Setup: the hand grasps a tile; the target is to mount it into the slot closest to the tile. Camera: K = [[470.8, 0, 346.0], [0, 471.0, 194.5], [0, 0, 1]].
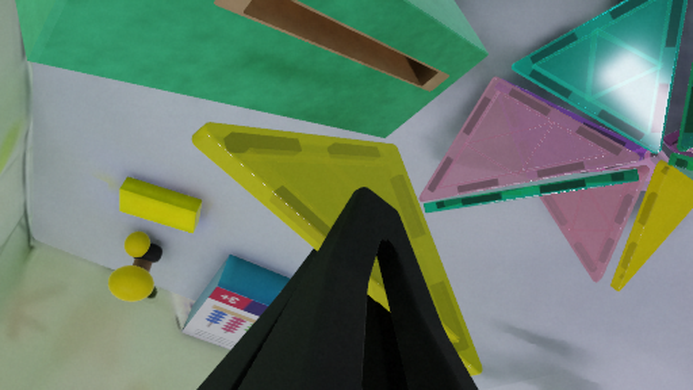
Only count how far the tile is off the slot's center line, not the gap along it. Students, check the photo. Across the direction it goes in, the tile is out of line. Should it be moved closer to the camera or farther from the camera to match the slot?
Closer

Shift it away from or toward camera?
Toward

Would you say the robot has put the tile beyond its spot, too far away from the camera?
Yes

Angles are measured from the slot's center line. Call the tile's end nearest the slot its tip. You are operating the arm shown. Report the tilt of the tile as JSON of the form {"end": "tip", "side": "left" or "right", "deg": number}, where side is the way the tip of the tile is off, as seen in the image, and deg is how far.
{"end": "tip", "side": "right", "deg": 5}

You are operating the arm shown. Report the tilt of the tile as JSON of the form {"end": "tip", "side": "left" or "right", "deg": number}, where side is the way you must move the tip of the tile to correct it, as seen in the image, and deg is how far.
{"end": "tip", "side": "left", "deg": 5}

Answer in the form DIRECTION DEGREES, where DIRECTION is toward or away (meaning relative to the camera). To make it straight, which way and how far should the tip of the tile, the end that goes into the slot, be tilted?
away 7

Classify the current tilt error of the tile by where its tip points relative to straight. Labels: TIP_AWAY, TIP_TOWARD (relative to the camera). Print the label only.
TIP_TOWARD

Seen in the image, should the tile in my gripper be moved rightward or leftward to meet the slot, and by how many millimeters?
Rightward, 21.0 mm
